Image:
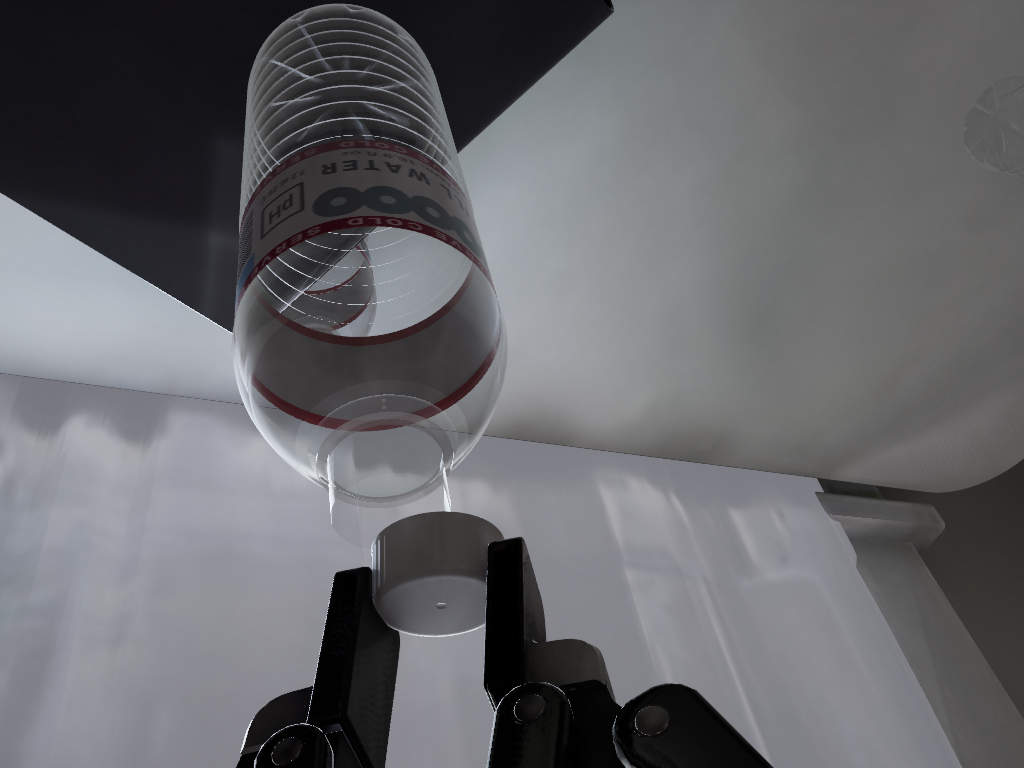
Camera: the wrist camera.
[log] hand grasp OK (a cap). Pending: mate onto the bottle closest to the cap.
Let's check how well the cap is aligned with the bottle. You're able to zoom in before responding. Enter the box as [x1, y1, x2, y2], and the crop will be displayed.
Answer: [280, 330, 610, 660]
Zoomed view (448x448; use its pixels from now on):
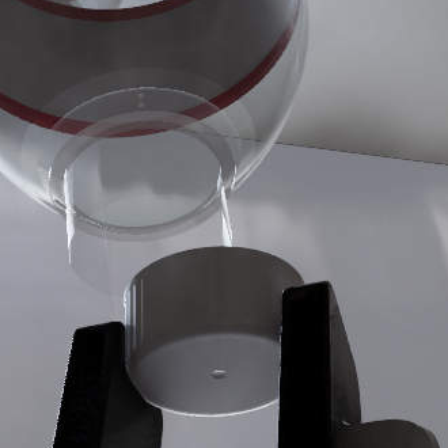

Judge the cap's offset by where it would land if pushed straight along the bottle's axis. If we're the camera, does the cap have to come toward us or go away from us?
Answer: toward us

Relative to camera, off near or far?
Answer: Far

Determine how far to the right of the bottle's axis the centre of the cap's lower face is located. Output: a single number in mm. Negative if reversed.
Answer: 8.4

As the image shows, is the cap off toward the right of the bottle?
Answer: Yes

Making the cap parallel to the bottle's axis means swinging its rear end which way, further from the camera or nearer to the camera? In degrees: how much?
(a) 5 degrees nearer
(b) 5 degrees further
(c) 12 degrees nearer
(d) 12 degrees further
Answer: a

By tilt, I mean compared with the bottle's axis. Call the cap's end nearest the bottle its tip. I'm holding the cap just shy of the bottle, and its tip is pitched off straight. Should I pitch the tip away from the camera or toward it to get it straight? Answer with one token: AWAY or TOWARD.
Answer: AWAY

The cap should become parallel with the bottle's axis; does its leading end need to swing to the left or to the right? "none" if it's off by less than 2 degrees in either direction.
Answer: Left

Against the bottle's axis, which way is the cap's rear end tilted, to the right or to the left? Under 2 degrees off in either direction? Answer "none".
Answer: Left
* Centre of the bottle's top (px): x=144, y=184
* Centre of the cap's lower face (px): x=215, y=298
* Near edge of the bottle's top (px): x=133, y=117
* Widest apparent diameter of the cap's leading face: 182 px
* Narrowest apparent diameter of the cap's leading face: 98 px
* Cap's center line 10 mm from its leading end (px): x=218, y=357

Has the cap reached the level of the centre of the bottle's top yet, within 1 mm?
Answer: No
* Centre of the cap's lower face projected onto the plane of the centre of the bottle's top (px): x=203, y=220
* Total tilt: 7 degrees
